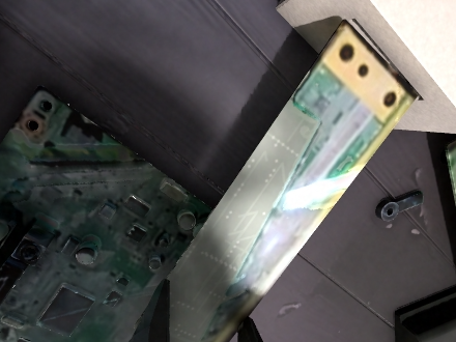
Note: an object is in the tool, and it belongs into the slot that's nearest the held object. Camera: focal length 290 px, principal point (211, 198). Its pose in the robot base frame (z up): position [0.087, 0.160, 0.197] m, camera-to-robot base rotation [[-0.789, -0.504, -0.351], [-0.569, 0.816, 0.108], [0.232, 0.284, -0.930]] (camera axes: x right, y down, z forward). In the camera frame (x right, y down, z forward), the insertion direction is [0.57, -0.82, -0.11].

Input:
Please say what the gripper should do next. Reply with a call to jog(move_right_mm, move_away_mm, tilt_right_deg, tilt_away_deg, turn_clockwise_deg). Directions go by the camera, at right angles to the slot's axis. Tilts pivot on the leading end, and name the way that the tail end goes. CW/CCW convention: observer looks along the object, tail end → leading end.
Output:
jog(2.5, 4.1, 0, -4, 2)

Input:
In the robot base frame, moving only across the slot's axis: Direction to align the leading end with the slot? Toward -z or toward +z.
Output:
-z

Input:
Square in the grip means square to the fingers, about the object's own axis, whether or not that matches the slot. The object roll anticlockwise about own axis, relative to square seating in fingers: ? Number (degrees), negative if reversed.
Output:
1

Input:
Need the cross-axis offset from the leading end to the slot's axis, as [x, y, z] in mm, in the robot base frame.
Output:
[-4.3, 0.0, -2.2]

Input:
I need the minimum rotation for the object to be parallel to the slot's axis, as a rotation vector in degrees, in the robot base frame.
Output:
[3, 0, -2]

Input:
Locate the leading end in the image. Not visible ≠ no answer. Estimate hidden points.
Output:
(383, 58)

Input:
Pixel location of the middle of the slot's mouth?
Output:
(388, 62)

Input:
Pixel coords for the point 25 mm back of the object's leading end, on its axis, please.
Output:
(342, 114)

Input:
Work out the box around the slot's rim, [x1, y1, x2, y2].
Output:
[348, 18, 424, 100]

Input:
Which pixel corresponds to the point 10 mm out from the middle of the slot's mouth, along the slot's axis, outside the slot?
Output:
(372, 84)

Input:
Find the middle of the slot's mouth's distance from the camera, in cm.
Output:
14.5 cm

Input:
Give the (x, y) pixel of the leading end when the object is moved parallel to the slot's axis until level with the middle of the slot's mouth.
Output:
(386, 54)

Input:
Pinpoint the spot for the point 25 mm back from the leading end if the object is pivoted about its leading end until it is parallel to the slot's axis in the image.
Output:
(343, 113)
